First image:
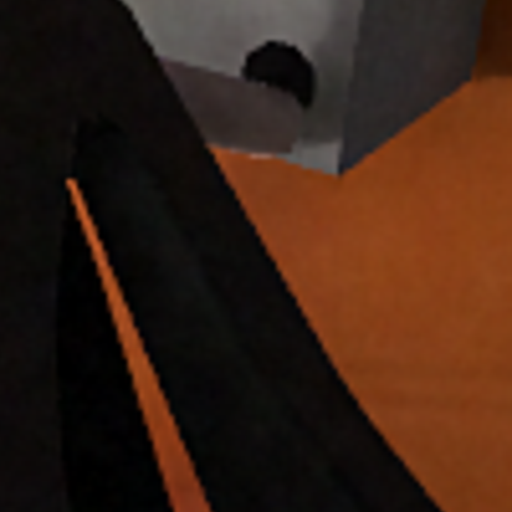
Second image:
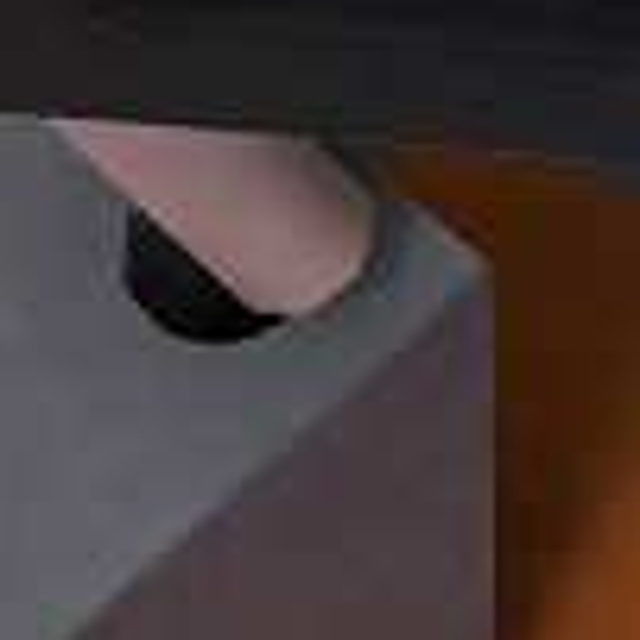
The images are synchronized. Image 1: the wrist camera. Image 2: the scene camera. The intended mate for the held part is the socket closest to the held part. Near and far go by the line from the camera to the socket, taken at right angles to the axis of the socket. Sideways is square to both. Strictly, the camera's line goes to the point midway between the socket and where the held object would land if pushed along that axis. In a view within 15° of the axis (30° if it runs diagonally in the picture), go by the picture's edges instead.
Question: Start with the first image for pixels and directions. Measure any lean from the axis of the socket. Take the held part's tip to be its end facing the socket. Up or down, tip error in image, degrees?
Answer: Down 25.8°

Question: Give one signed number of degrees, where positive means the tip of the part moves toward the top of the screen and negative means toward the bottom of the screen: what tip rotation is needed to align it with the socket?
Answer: 25.8

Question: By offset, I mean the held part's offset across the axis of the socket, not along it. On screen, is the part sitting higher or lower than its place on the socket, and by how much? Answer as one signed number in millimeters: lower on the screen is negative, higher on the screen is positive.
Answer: -3.2 mm

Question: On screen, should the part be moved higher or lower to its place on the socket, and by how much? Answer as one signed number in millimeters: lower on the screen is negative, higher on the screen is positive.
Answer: +3.2 mm

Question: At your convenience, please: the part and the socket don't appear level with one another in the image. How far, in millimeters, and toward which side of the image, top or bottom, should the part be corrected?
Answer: Toward the top, 3.2 mm
